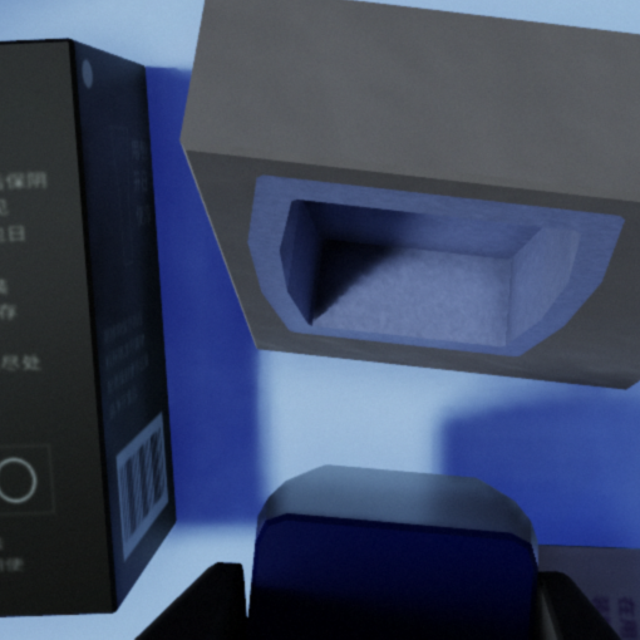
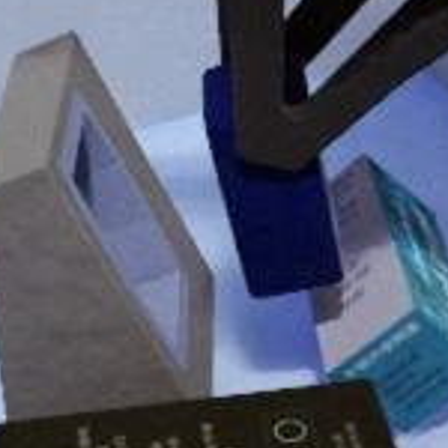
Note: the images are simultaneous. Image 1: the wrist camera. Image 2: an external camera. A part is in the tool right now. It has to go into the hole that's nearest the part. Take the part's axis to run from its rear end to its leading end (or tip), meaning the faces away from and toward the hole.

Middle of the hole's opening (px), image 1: (419, 287)
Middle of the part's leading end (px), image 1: (400, 491)
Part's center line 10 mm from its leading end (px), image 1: (393, 577)
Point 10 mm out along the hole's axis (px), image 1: (411, 363)
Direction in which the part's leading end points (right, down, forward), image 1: [0.09, -0.99, 0.09]
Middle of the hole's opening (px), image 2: (130, 230)
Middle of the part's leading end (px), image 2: (225, 186)
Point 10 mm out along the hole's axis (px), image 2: (167, 215)
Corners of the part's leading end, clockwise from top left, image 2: (200, 65), (244, 230), (249, 306), (203, 132)
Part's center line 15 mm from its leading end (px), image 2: (288, 173)
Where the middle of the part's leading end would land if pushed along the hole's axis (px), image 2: (126, 223)
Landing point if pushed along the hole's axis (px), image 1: (421, 283)
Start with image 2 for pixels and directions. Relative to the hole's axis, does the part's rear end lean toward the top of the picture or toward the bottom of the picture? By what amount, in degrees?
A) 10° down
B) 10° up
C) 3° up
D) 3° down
A
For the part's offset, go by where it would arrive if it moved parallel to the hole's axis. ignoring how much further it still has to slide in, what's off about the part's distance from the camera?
it's too close
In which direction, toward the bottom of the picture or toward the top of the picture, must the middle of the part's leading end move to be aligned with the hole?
Down
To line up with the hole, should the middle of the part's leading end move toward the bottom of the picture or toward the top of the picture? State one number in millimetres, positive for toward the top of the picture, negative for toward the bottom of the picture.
-2
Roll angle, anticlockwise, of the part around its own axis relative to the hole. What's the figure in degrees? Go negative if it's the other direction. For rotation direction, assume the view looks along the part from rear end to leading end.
2
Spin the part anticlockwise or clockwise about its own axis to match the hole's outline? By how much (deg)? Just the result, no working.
Clockwise, 2°
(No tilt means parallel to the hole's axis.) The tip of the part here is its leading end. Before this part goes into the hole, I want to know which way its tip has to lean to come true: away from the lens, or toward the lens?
Away from the lens
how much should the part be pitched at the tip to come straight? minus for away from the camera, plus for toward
-7°
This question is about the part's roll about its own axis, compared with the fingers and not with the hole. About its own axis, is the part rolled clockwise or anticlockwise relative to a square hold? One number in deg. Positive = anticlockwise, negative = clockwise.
-1
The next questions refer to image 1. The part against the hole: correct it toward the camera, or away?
away
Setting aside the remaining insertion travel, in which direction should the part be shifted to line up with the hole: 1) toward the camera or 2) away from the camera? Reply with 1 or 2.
2
